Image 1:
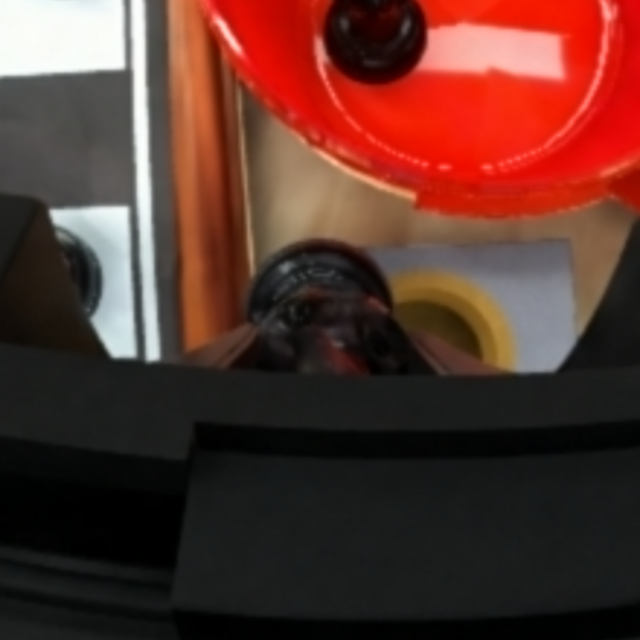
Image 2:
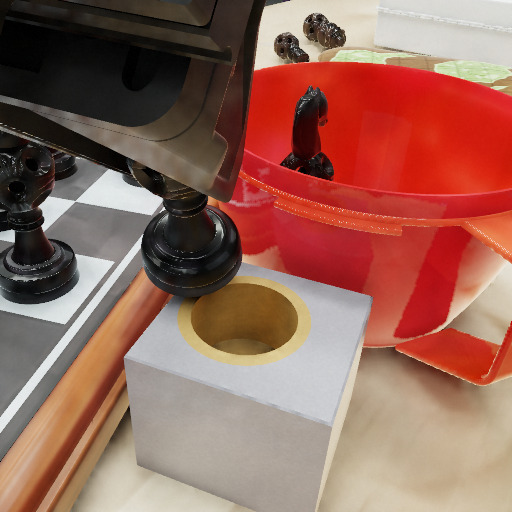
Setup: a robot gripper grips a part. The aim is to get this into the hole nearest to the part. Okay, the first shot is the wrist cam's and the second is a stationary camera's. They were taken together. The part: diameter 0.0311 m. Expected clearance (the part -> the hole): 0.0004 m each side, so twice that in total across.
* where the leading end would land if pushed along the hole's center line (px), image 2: (193, 278)

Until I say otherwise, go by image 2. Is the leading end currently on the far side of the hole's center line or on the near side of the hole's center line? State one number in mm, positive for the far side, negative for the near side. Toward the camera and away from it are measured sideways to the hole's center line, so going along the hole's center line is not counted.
+18

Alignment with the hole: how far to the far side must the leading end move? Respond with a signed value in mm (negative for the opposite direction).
-18
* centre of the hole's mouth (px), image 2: (244, 316)
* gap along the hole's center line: 9 mm

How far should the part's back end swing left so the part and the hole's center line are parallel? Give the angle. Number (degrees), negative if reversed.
-3

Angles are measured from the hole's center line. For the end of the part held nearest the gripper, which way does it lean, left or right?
left
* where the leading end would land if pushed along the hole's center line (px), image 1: (321, 313)
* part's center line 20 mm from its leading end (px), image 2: (187, 213)
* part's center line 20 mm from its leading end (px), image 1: (323, 330)
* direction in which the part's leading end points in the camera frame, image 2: [-0.01, 0.60, 0.80]
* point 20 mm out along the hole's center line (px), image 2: (247, 261)
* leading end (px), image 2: (193, 256)

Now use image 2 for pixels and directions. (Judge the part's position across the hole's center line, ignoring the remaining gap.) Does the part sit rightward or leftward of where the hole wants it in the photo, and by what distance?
Leftward, 16 mm

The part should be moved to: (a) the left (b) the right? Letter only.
b
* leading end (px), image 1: (319, 309)

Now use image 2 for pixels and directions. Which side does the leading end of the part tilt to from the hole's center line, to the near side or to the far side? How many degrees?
18 deg to the far side

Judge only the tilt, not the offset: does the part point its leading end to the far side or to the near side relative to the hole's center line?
far side
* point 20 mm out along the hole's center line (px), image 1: (430, 352)
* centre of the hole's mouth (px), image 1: (423, 358)
